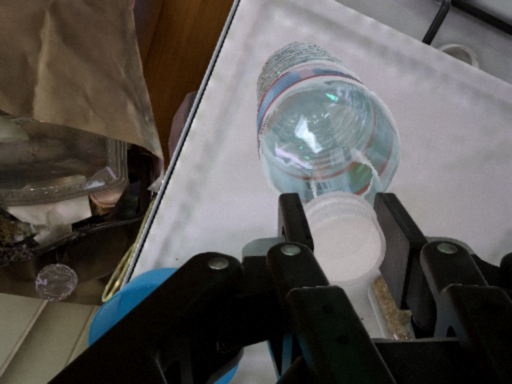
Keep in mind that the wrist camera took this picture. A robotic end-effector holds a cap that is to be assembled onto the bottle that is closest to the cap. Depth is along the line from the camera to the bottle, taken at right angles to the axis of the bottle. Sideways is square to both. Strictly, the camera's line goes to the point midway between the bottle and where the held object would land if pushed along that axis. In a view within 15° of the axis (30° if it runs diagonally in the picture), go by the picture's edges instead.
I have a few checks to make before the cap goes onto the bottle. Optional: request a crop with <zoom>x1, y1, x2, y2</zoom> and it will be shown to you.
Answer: <zoom>250, 100, 440, 290</zoom>
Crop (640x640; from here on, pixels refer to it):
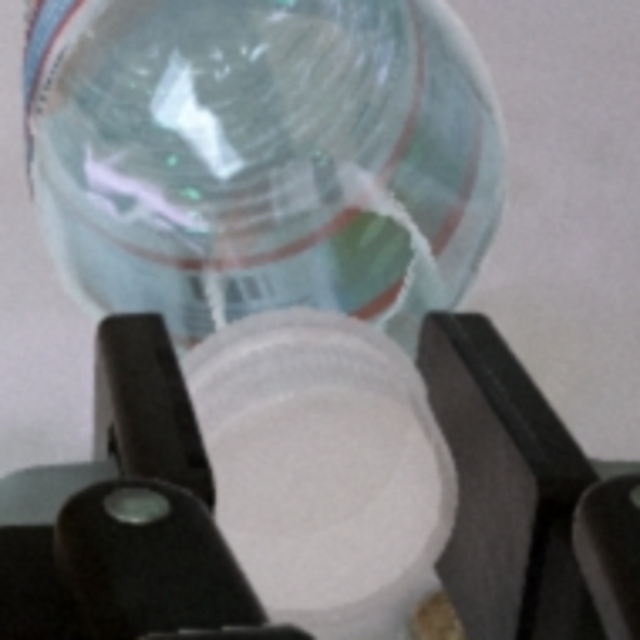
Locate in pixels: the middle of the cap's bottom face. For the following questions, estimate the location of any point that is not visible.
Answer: (288, 436)
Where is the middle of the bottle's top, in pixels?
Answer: (334, 314)
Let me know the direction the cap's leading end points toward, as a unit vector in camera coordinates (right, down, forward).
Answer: [-0.02, -0.42, 0.91]
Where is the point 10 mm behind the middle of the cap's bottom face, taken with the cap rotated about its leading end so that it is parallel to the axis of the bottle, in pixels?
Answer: (305, 484)
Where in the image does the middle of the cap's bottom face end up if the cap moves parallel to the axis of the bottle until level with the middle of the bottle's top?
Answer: (264, 367)
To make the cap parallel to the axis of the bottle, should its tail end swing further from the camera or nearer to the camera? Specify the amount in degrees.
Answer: 2 deg nearer
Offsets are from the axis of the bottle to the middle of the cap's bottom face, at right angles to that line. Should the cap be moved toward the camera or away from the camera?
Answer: toward the camera
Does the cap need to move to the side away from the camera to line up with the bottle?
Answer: No
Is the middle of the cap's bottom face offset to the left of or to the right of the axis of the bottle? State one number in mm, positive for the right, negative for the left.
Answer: -9.0
